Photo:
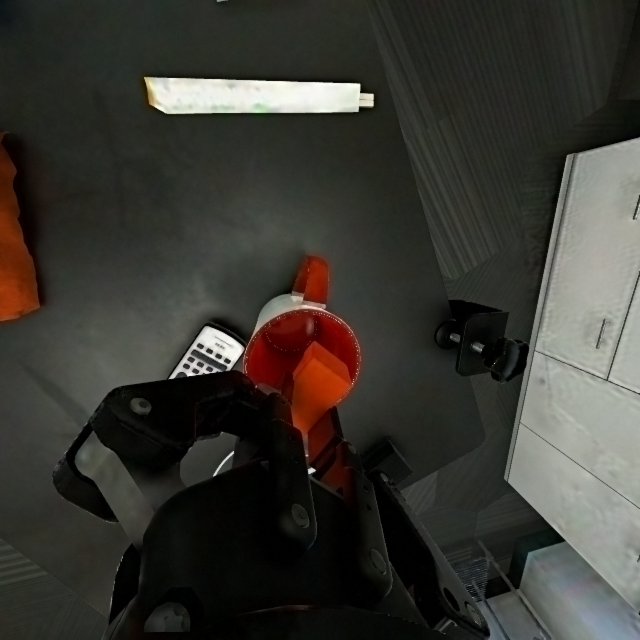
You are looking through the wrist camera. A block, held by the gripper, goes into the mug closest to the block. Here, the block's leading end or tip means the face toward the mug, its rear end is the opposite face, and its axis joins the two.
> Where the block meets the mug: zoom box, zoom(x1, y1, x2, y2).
zoom(170, 240, 400, 470)
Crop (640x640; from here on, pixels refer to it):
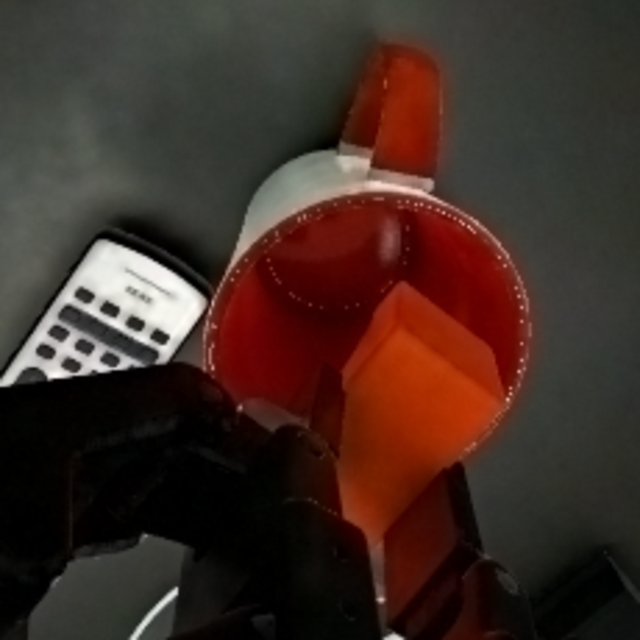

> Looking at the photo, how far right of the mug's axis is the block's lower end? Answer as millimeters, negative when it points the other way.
-4.7

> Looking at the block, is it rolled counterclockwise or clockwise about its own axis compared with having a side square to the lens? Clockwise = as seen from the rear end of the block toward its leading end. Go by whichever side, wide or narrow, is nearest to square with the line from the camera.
Clockwise

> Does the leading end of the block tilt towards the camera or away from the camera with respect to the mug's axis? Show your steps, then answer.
Leading end at (371, 401)
30 mm back along its center line: (363, 468)
If it were straight, that would be at (391, 470)
The difference has a component of 10.4 px towards the camera
At about 3.99 px/mm, that's 10.4 / 3.99 = 2.6 mm
Its rear end leans asin(2.6 / 30) = 5° that way, so its leading end points away from the camera
Answer: Away

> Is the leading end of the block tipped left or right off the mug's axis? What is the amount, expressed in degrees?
Right, 10°

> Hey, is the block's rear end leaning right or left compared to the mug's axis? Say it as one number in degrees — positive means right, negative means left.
-10

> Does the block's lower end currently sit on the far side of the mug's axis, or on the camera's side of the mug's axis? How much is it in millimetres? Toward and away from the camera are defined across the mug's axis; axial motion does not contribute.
Far side, 3.2 mm

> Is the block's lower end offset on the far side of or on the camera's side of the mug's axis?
Far side

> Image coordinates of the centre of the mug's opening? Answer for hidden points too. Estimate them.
(374, 352)

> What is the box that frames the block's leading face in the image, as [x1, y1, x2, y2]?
[252, 276, 494, 516]

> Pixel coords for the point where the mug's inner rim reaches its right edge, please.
(516, 304)

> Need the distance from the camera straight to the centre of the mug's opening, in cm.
21.0 cm

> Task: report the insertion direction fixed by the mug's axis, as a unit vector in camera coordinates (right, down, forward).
[-0.20, -0.27, 0.94]

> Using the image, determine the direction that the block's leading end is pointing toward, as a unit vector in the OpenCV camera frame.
[-0.01, -0.24, 0.97]

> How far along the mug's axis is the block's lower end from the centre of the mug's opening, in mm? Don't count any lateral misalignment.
18.6 mm

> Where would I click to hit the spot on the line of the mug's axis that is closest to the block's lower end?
(385, 385)

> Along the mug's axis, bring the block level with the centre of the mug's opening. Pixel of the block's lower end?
(361, 368)
